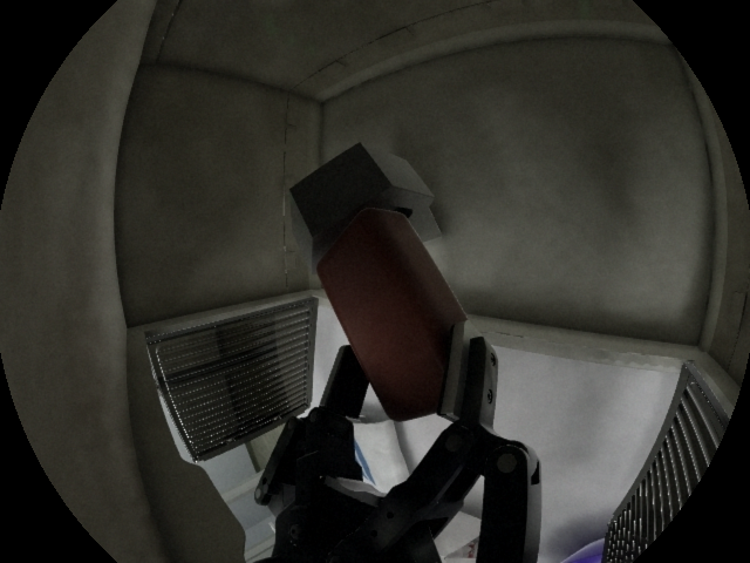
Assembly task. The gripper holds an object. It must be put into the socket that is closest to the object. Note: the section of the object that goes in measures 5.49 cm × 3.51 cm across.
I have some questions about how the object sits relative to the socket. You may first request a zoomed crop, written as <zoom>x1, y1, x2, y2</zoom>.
<zoom>220, 130, 560, 470</zoom>
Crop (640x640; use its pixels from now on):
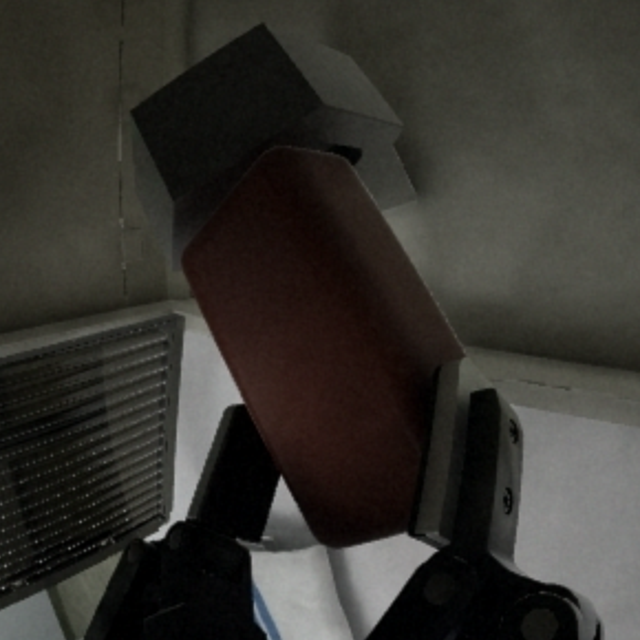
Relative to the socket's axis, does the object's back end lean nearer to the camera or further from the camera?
Nearer
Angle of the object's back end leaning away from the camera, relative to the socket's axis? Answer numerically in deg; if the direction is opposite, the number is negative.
-3
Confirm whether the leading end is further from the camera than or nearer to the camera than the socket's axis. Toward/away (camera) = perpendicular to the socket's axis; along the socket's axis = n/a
Nearer
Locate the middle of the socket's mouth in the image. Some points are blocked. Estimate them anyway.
[286, 199]
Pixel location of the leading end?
[253, 200]
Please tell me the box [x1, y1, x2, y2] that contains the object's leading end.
[177, 140, 334, 249]
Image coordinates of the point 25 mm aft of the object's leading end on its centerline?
[292, 271]
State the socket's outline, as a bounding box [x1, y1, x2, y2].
[203, 139, 371, 251]
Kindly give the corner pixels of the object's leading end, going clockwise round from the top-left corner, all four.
[267, 140], [334, 150], [244, 244], [177, 249]
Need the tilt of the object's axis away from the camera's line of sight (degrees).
63 deg
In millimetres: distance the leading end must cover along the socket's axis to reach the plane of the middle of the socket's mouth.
3 mm
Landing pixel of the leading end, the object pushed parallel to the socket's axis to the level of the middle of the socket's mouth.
[249, 193]
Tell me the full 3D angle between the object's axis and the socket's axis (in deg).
3 deg
